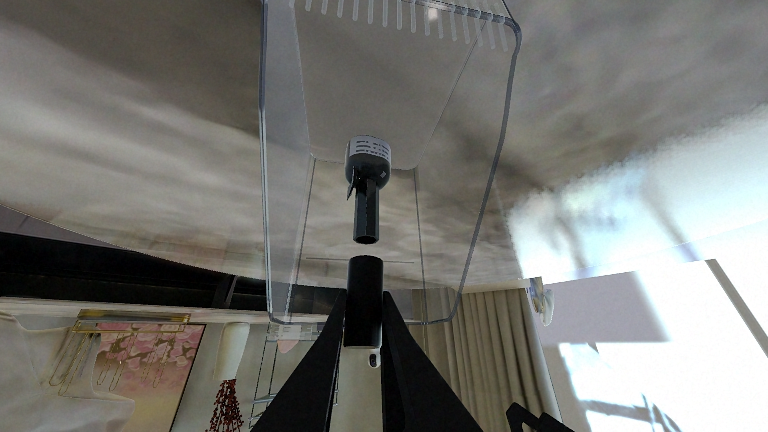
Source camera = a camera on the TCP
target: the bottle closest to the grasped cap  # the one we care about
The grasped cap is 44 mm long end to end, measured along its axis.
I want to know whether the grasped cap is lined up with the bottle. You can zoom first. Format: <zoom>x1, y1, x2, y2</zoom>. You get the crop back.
<zoom>280, 220, 460, 400</zoom>
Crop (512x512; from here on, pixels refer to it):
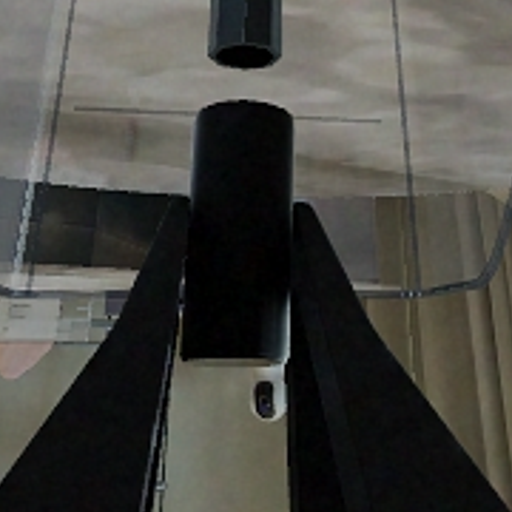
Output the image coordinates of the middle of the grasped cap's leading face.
(244,120)
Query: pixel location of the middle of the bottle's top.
(244,57)
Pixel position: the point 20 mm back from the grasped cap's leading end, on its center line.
(240,219)
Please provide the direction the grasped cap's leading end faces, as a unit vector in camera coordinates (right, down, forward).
[0.00, -0.83, 0.55]
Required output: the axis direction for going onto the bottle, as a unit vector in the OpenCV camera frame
[-0.01, -0.89, 0.46]
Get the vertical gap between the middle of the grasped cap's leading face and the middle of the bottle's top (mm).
14.1
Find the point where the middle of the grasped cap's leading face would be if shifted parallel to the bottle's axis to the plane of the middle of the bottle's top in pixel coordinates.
(246,56)
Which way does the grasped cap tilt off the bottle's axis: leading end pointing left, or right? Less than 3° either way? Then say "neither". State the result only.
neither
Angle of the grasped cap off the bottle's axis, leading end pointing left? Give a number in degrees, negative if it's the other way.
-1
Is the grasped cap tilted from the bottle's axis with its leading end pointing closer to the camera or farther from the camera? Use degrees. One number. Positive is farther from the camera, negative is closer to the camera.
+6
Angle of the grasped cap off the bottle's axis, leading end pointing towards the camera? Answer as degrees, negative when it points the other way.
-6
